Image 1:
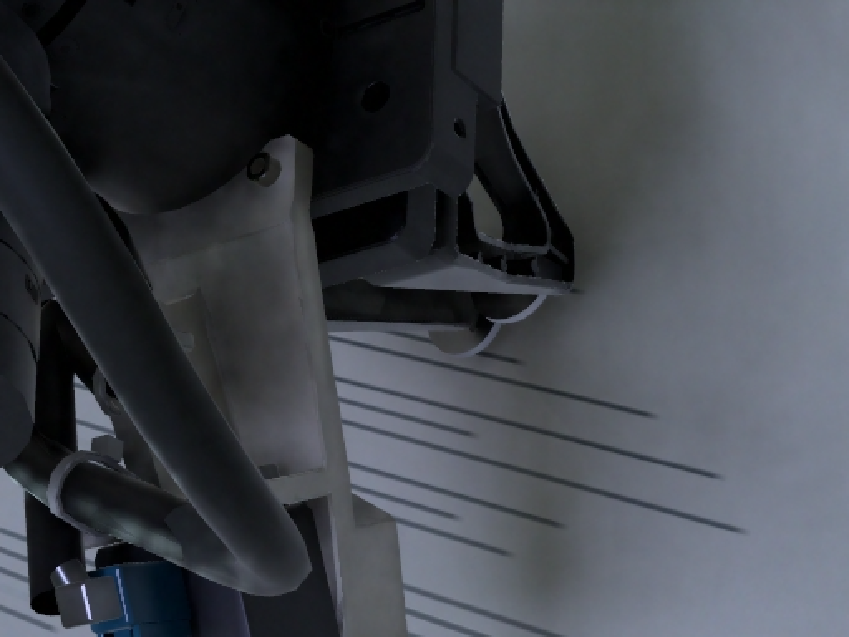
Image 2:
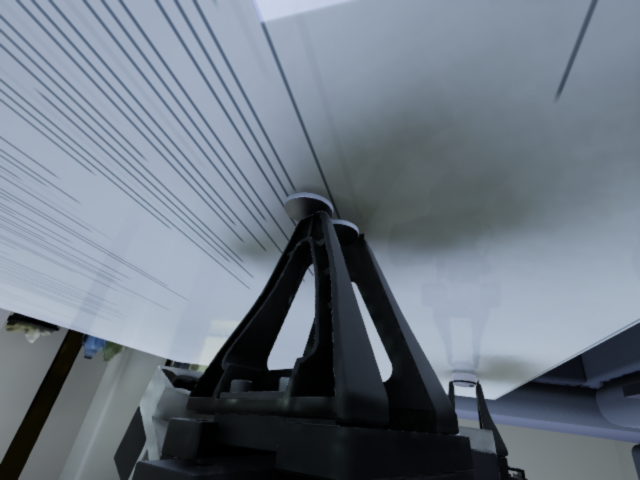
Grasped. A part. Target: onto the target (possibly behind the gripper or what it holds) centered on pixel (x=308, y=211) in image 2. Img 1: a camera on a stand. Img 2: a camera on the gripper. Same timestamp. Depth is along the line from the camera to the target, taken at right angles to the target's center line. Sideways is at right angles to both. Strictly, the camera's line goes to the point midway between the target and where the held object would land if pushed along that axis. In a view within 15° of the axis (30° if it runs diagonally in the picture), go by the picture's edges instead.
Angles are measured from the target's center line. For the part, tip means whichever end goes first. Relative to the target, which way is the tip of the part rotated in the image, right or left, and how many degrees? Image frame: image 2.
Left, 6 degrees
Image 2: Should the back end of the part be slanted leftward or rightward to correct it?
It should be slanted leftward.
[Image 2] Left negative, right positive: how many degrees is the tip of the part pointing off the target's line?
-6°
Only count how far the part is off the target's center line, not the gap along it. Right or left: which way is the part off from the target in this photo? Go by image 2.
It's off to the right.
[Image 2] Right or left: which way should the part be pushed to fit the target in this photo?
It should be pushed to the left.
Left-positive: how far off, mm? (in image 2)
-12.2 mm
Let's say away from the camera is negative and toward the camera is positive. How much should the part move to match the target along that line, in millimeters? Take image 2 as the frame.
+9.3 mm
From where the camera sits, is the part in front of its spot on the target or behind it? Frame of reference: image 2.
behind
